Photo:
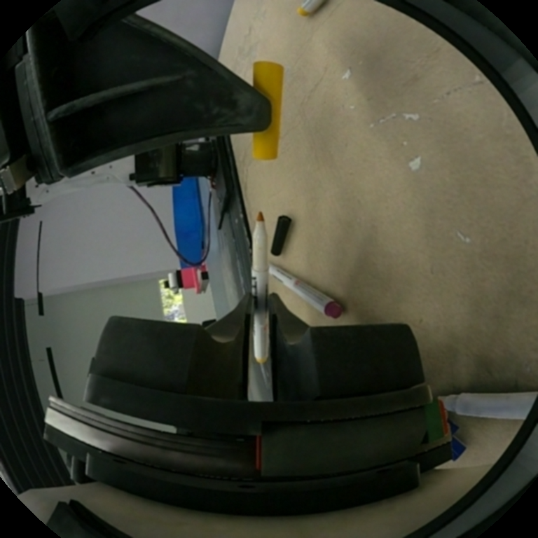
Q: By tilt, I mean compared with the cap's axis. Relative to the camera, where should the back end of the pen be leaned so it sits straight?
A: Away from the camera

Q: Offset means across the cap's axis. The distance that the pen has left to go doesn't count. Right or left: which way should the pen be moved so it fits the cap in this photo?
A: right
